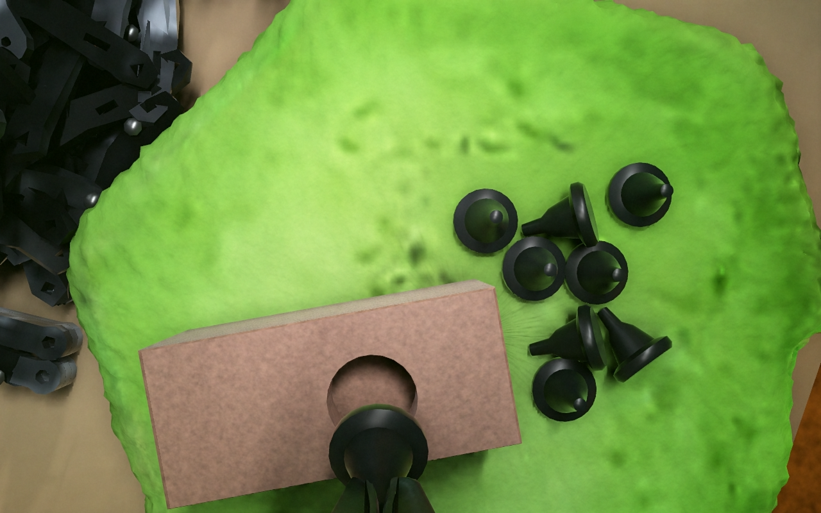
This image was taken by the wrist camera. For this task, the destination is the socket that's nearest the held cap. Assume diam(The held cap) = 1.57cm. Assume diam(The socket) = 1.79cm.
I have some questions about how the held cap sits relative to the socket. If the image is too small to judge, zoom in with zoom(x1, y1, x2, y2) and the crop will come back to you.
zoom(220, 243, 490, 513)
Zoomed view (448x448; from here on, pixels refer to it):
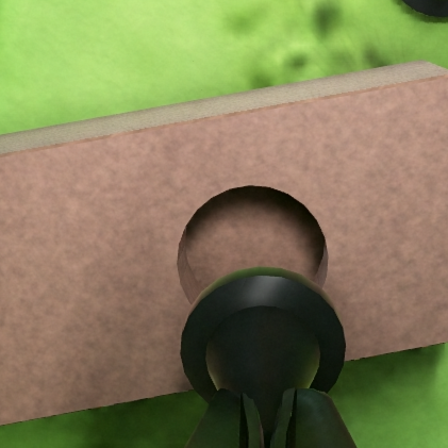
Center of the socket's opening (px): (252, 260)
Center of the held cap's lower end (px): (263, 334)
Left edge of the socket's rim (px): (176, 261)
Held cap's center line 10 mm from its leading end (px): (262, 396)
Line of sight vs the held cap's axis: 32 deg
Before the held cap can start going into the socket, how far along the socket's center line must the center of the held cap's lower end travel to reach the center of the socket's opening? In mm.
Hard to tell when looking along the axis: probably 13 to 26 mm. A look from the side would help.
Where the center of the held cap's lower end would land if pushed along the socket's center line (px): (266, 275)
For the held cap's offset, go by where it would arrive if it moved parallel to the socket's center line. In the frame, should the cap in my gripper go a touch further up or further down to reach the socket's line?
up
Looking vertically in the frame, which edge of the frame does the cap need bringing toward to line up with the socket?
The top edge
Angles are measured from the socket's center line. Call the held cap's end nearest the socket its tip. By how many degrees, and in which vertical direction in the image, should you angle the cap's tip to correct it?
15° down
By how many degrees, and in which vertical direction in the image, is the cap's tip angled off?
15° up
